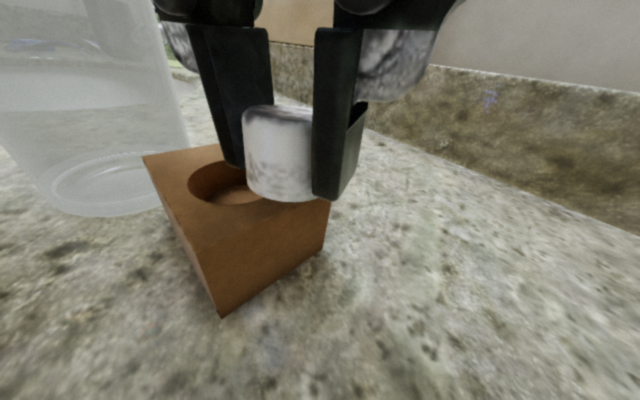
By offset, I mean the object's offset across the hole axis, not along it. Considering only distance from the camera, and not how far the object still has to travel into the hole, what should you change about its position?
Move it farther from the camera
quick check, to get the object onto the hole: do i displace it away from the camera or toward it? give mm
away from the camera, 8 mm
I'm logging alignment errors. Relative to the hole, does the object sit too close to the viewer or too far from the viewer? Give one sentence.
It sits too close to the viewer.
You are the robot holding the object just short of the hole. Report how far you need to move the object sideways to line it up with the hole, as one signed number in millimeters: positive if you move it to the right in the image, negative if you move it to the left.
-18 mm
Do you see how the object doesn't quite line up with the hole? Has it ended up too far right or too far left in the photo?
It's ended up too far right.
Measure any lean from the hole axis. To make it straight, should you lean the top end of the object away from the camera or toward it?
toward
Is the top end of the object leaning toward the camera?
No
